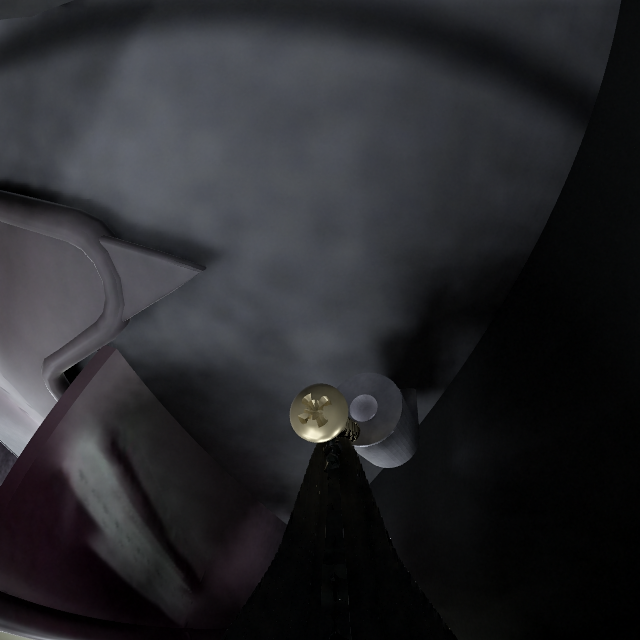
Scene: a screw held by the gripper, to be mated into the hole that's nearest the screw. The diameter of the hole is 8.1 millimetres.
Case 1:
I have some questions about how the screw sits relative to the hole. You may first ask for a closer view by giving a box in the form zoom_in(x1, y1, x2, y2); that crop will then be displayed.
zoom_in(290, 370, 420, 500)
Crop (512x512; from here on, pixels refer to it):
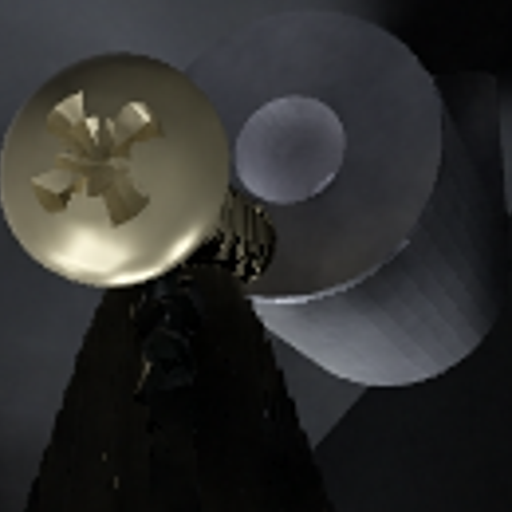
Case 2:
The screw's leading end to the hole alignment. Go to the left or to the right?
Right
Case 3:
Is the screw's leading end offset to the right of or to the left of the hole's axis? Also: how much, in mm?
Left, 3.7 mm
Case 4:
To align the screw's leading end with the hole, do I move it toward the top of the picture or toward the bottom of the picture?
Up
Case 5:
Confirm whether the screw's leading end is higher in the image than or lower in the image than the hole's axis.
Lower
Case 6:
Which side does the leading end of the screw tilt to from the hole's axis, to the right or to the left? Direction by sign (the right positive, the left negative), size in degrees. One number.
-3.8
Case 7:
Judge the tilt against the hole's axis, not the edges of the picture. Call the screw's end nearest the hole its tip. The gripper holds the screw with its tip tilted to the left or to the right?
The tip is tilted to the left.
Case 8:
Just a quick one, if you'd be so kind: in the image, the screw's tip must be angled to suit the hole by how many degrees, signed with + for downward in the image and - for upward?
+8.2°
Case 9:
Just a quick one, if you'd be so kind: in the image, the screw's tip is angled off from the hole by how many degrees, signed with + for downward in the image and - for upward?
-8.2°
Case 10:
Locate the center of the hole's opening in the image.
(289,149)
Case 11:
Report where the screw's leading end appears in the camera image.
(234,242)
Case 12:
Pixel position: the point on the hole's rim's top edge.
(285,97)
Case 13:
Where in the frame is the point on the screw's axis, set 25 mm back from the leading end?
(111,169)
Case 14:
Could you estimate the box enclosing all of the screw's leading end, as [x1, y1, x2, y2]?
[192, 199, 277, 285]
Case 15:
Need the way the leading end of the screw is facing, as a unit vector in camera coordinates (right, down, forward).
[0.33, 0.45, 0.83]
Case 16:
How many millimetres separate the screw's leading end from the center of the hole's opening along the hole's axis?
2.2 mm
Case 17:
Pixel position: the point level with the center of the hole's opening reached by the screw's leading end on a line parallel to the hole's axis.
(244,250)
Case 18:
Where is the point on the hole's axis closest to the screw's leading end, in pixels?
(280,138)
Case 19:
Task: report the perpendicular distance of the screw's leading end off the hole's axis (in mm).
8.0 mm
